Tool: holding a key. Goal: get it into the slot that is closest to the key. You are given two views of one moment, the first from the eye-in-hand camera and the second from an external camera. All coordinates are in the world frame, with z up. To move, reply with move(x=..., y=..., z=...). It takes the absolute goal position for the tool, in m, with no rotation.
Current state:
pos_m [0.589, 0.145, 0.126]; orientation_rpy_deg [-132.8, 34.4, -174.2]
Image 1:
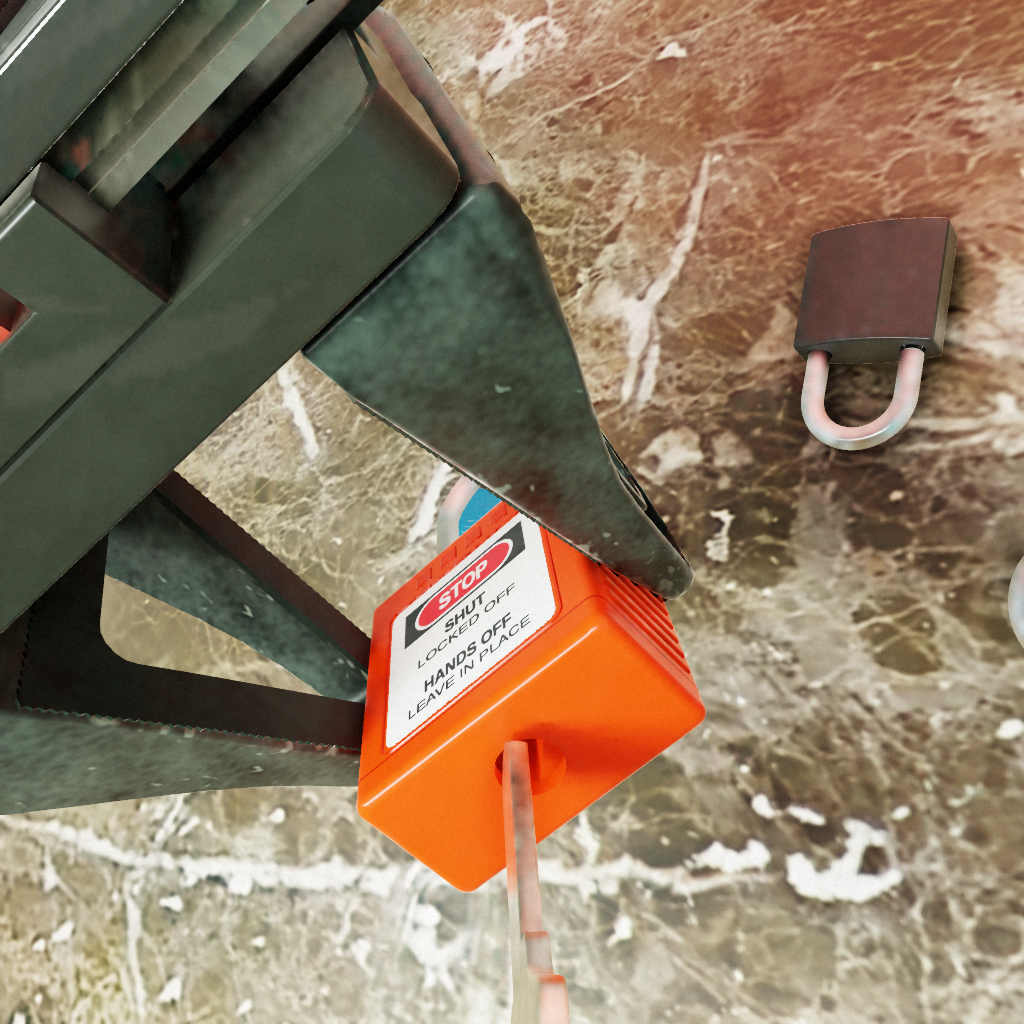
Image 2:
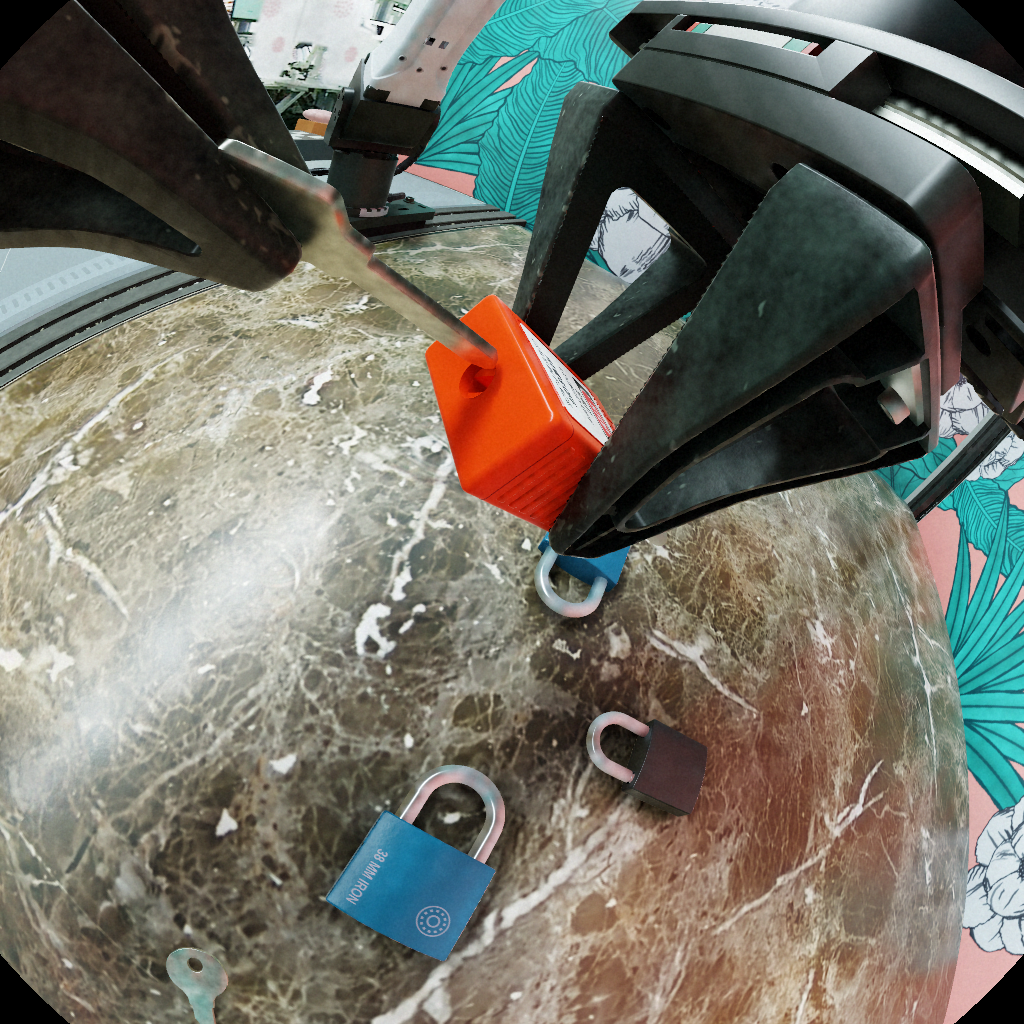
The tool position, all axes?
[0.589, 0.145, 0.126]
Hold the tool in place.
move(x=0.589, y=0.145, z=0.126)
